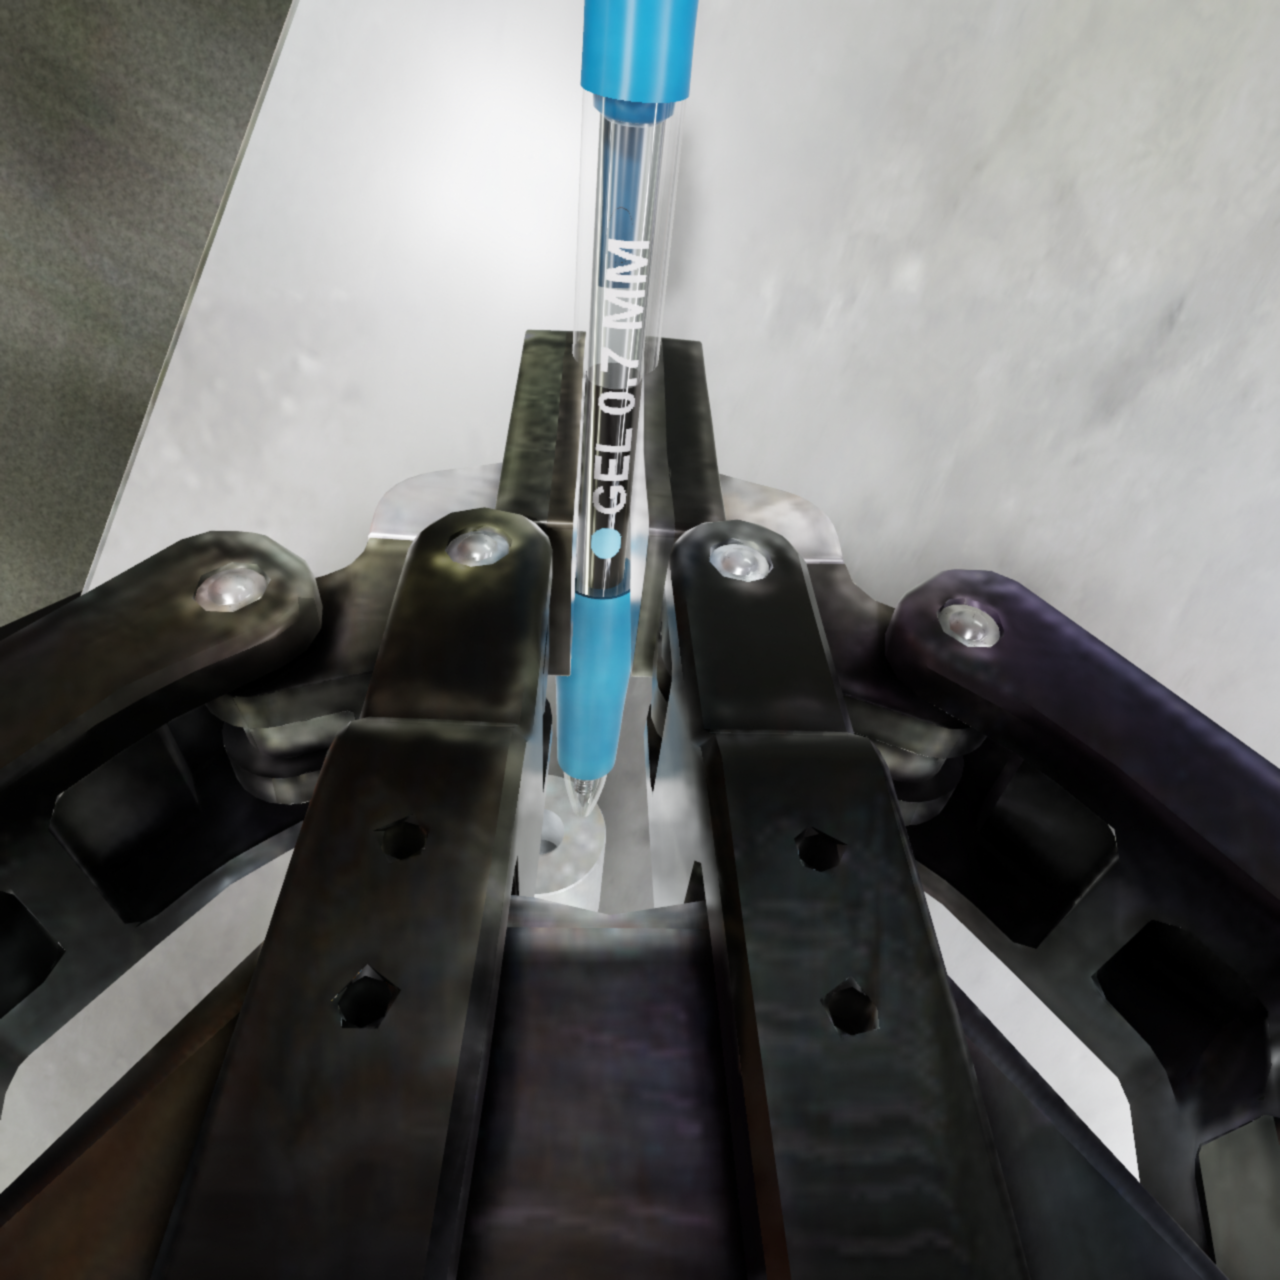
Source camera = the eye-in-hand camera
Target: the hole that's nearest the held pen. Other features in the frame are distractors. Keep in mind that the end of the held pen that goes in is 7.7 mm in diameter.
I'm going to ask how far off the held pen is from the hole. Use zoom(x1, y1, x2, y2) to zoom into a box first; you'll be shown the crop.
zoom(480, 690, 720, 930)
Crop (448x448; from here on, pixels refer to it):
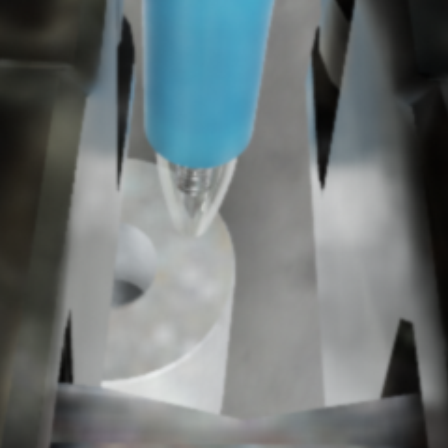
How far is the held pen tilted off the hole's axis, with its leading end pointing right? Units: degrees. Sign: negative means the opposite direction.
-1
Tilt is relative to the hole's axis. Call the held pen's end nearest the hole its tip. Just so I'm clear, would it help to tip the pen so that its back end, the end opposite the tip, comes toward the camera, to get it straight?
Yes
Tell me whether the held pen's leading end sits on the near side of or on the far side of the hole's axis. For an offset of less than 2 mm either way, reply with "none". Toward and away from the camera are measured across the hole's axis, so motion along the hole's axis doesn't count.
none
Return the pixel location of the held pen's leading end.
x=191, y=222
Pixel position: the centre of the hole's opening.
x=109, y=263
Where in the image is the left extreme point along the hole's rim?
x=60, y=263
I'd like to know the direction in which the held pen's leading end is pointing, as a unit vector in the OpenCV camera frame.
[-0.09, 0.73, 0.68]
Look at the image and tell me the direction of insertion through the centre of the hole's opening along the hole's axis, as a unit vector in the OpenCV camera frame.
[-0.08, 0.65, 0.76]
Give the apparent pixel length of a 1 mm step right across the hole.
10.0
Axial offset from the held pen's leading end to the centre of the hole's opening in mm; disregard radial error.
9.1 mm
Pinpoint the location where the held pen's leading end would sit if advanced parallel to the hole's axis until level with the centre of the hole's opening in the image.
x=189, y=268
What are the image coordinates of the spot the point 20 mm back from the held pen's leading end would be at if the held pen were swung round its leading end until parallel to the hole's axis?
x=198, y=106
